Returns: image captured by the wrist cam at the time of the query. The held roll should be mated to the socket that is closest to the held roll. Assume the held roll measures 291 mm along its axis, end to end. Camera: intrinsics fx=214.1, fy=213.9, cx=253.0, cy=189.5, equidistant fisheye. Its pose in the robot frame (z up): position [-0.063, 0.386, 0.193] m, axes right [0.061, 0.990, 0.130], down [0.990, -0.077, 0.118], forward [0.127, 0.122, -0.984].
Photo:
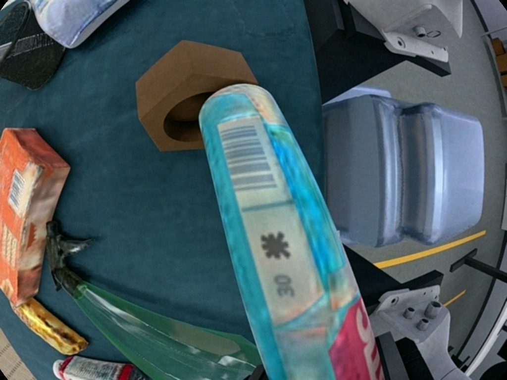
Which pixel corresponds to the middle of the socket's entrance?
[203, 119]
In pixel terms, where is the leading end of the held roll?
[237, 112]
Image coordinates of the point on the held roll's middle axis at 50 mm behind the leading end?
[262, 183]
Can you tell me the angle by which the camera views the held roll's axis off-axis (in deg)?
43°
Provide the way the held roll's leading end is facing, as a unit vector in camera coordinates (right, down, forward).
[-0.27, -0.85, 0.45]
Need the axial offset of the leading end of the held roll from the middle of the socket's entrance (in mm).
6 mm
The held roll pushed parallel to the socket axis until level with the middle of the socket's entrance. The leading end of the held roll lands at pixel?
[234, 105]
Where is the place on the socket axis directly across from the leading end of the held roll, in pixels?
[205, 127]
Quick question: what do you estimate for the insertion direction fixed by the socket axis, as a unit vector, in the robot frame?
[-0.89, -0.25, -0.39]
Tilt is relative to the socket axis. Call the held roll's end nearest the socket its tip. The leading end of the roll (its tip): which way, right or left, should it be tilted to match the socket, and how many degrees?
Left, 4°
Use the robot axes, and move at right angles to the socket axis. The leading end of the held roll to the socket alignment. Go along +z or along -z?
-z
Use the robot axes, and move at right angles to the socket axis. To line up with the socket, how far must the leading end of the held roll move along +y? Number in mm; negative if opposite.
-19
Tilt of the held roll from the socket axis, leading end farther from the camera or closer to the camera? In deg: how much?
farther, 13°
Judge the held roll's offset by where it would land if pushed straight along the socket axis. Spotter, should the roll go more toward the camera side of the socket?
No
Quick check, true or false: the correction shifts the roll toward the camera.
False
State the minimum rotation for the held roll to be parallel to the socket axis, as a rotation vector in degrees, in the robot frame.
[-5, 11, 4]
